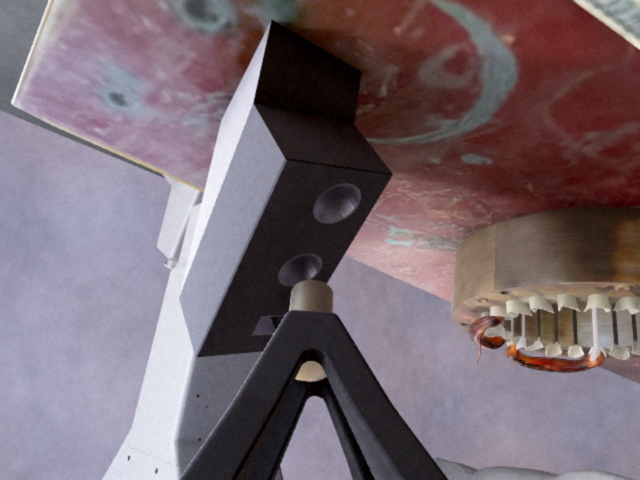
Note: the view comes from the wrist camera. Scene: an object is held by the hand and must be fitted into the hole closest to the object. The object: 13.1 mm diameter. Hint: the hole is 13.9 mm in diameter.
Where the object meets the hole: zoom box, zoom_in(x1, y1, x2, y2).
zoom_in(230, 250, 400, 420)
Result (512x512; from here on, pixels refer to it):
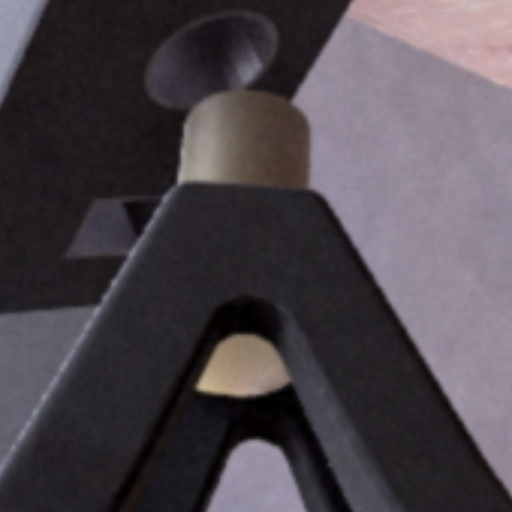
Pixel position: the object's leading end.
(248, 130)
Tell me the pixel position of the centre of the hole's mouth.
(212, 61)
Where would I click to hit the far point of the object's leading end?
(262, 169)
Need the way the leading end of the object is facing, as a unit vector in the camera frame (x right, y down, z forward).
[0.05, -0.70, 0.71]
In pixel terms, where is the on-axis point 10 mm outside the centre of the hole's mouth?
(246, 129)
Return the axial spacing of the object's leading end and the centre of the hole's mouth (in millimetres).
12 mm
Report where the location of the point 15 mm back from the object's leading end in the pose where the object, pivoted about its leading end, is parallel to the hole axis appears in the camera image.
(305, 245)
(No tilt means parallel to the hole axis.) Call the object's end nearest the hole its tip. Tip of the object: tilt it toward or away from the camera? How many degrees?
Toward, 10°
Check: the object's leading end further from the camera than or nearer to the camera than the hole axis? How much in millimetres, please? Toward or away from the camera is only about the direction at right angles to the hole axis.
nearer, 2 mm
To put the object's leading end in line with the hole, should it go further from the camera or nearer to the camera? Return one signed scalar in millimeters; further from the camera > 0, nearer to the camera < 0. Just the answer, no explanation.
2
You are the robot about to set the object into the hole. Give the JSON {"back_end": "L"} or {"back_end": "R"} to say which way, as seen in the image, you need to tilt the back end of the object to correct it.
{"back_end": "R"}
